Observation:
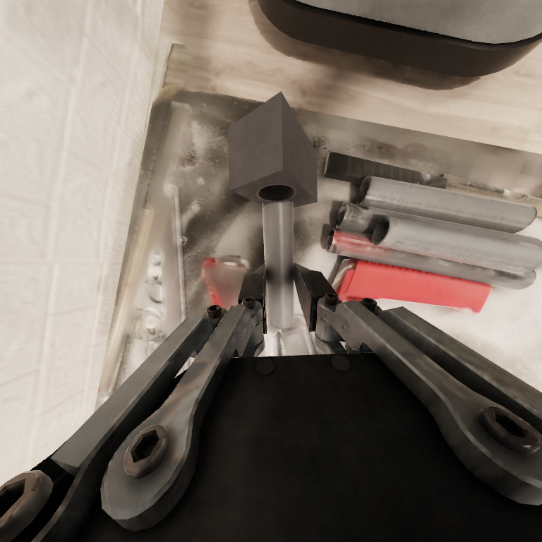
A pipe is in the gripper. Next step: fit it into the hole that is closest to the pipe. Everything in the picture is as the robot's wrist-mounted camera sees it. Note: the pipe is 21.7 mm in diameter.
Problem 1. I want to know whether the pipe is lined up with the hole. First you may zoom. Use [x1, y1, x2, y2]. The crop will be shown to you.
[180, 140, 350, 310]
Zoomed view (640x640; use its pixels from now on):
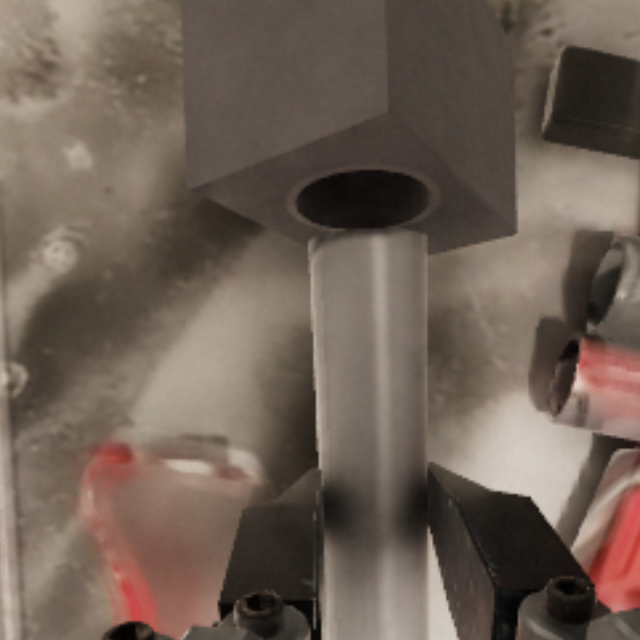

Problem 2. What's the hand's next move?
Tilt the pipe's rear end 11° toward the viewer, pivoting on its leading end. Shift the pipe 1.9 mm away from the viewer. Then push it straight in.

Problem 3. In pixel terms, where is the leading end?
(367, 240)

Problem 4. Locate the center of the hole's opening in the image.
(363, 203)

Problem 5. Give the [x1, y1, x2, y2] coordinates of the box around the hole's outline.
[295, 170, 431, 230]

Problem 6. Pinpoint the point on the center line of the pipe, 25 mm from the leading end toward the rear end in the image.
(371, 376)

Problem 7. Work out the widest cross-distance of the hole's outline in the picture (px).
136

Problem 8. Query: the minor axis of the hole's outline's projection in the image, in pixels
59

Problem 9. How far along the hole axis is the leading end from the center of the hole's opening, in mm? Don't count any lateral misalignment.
7.7 mm

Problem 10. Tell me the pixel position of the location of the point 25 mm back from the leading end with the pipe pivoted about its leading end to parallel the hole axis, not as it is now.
(370, 374)

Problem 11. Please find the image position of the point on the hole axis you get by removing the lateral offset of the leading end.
(364, 244)

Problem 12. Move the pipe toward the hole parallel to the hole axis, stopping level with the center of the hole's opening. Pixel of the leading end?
(366, 198)
